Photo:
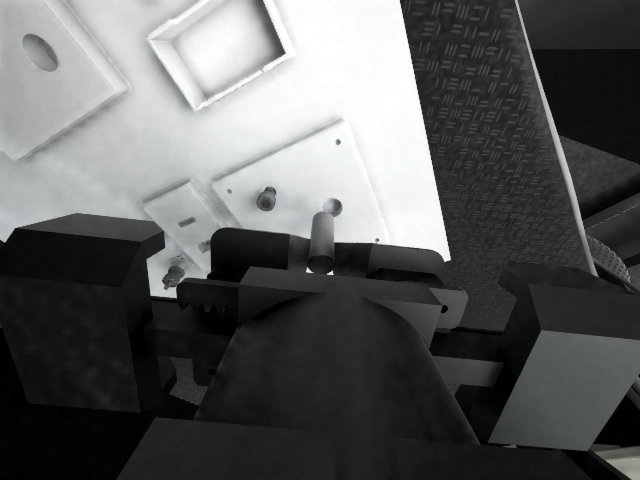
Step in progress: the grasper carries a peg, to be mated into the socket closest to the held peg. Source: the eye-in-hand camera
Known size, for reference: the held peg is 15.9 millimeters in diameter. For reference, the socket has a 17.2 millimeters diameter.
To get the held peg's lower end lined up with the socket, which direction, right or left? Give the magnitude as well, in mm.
Right, 6.3 mm
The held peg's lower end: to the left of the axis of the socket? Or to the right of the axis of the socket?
Left
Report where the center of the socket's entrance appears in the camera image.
[331, 208]
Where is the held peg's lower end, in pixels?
[323, 220]
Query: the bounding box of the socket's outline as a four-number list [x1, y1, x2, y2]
[320, 198, 342, 217]
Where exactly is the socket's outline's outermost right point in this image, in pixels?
[342, 208]
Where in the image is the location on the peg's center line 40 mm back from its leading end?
[321, 255]
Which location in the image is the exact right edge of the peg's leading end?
[334, 220]
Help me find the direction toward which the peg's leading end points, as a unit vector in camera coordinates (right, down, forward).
[0.04, -0.60, 0.80]
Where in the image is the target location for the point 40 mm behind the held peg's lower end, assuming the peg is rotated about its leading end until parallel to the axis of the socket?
[322, 255]
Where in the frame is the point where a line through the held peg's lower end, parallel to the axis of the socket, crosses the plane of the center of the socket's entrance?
[323, 207]
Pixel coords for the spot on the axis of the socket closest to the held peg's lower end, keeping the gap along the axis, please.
[331, 220]
